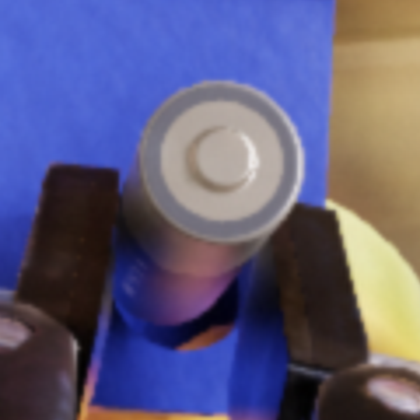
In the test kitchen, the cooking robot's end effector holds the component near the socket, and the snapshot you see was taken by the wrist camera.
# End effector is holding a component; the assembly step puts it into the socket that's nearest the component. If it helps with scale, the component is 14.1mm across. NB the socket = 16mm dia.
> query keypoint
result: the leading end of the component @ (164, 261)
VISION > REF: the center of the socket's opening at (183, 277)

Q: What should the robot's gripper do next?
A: Move the component 2.2 mm to the right and 1.5 mm toward the bottom of the picture. Then push it straight in.

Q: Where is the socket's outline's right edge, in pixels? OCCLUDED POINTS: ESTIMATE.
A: (255, 278)

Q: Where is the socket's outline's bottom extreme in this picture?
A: (183, 350)

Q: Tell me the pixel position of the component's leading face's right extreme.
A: (227, 262)

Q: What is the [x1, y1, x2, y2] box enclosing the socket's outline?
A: [111, 206, 254, 350]

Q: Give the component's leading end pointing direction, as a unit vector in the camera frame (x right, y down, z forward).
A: [-0.08, 0.29, 0.95]

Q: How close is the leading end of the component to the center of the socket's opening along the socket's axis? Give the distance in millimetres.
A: Hard to tell from nearly end-on: roughly 0 to 17 mm. A look from the side would settle it.

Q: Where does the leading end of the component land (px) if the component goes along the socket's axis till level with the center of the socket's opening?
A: (163, 263)

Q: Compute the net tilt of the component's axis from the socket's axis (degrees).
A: 0°
